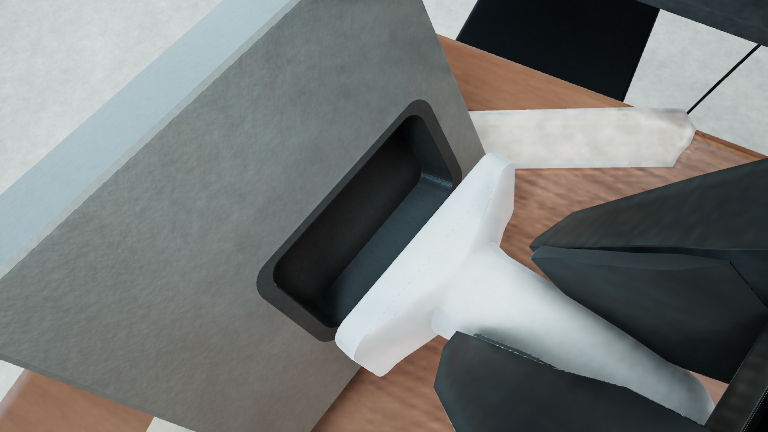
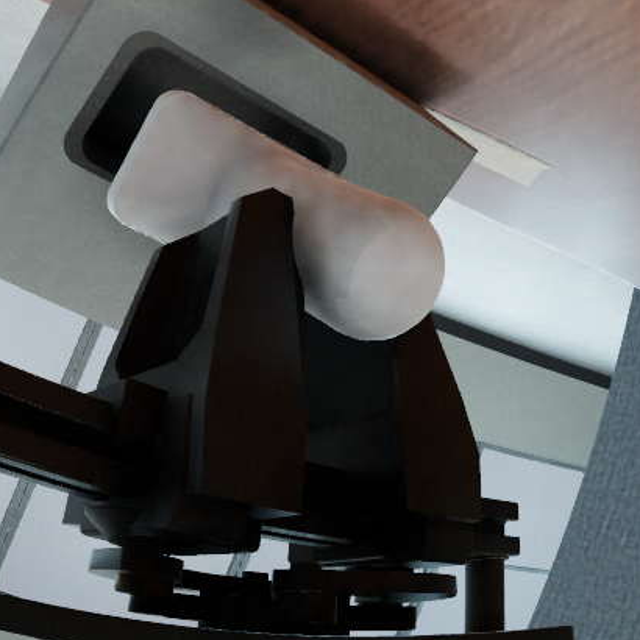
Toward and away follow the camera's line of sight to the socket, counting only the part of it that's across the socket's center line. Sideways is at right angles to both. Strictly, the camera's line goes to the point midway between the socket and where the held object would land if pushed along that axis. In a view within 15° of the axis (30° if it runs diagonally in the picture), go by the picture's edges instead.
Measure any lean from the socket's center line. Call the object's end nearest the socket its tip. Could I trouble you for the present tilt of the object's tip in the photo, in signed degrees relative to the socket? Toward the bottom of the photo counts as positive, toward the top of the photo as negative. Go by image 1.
-6°
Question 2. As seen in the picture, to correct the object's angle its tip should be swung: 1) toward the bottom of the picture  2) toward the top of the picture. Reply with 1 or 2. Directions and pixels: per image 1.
1
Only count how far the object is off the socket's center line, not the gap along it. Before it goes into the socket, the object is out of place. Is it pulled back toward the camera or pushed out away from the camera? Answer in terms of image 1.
Pulled back
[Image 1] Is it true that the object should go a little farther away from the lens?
Yes
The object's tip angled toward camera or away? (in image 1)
toward
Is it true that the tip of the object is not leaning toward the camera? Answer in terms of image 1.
No
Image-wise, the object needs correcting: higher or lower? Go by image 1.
Higher
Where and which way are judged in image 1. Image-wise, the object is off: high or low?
Low
